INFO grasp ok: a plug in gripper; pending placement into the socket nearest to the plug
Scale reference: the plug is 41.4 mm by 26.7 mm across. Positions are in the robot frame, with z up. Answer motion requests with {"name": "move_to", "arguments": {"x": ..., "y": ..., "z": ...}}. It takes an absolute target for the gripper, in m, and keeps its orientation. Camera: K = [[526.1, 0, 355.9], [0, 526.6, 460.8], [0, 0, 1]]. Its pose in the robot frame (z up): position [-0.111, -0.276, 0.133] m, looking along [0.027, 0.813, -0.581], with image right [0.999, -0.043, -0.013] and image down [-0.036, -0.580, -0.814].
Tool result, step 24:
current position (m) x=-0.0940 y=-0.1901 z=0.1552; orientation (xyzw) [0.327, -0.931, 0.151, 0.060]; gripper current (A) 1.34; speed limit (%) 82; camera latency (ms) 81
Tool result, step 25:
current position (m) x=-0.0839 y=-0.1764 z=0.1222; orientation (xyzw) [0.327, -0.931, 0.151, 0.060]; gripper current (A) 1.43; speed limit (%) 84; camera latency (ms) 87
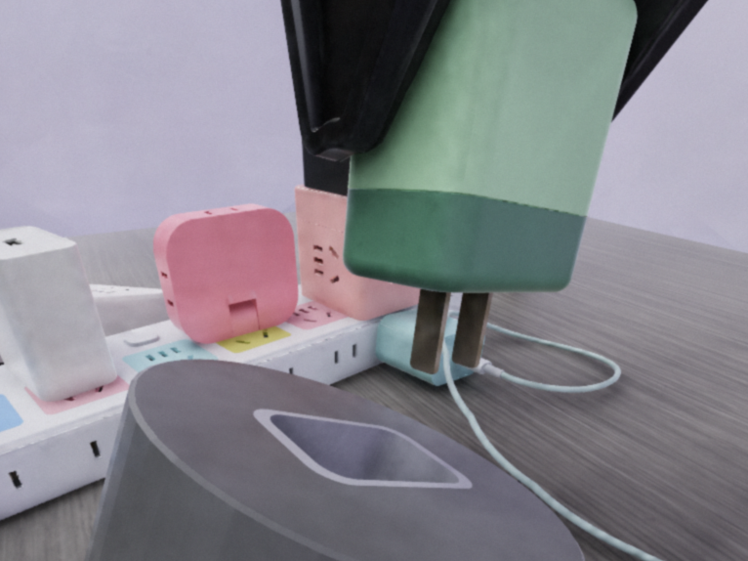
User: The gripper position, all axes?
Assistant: x=-0.0839 y=-0.1764 z=0.1222
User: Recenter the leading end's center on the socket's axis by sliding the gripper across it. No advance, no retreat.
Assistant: {"name": "move_to", "arguments": {"x": -0.0894, "y": -0.1688, "z": 0.1227}}
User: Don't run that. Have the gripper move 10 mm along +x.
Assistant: {"name": "move_to", "arguments": {"x": -0.0739, "y": -0.1764, "z": 0.1222}}
